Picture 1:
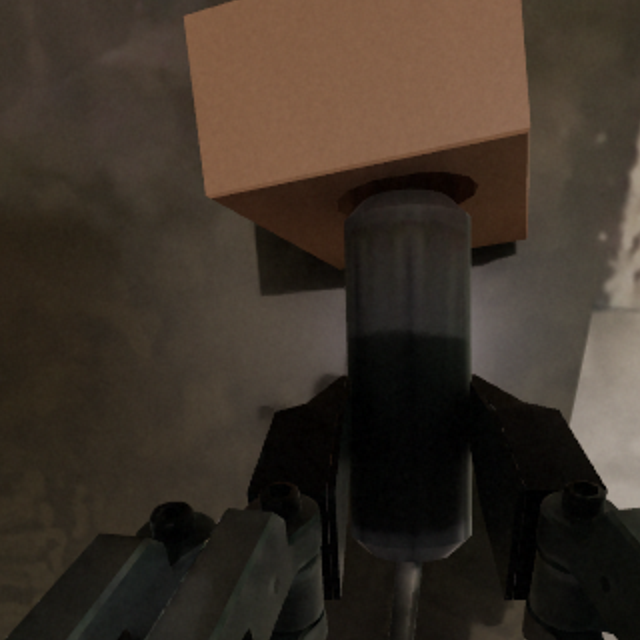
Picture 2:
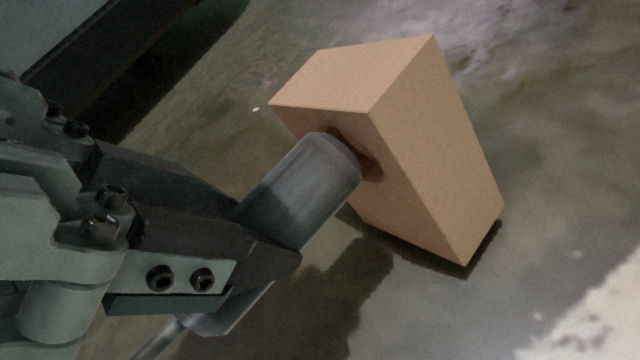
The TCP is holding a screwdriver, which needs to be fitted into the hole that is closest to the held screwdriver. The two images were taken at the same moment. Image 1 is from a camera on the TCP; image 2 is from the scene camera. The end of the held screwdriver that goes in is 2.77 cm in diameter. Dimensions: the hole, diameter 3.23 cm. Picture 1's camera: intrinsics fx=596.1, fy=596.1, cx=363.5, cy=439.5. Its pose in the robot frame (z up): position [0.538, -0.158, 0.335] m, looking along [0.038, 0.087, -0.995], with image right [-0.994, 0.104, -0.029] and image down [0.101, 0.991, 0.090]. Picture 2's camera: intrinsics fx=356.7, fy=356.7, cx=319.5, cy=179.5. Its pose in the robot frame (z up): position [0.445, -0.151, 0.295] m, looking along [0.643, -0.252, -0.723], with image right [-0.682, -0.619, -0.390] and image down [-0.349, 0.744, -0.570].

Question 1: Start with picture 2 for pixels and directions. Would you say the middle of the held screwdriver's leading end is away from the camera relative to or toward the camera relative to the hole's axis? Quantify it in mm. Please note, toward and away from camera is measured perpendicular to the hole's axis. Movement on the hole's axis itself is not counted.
Toward, 3.6 mm
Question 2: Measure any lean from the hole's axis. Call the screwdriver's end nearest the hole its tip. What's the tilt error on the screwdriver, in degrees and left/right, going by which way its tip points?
4° right
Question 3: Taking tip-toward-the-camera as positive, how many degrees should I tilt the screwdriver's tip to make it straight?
-5 degrees
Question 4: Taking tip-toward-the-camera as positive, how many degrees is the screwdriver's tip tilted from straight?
5 degrees
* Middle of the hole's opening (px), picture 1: (406, 198)
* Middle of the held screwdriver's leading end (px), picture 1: (407, 202)
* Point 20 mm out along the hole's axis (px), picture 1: (414, 288)
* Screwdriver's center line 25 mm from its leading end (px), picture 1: (406, 319)
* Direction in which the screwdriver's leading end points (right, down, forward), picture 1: [0.00, -0.99, -0.11]
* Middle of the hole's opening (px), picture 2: (349, 155)
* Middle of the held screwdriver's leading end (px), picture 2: (341, 151)
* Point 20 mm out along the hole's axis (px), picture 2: (317, 194)
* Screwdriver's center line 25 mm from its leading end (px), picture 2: (294, 200)
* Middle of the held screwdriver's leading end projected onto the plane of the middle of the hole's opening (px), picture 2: (345, 147)
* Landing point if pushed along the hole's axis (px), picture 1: (406, 191)
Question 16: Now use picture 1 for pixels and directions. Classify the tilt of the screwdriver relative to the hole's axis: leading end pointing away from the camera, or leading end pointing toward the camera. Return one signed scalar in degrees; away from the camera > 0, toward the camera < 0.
-1
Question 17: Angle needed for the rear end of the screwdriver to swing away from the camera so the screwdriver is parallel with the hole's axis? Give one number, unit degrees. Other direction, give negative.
-1
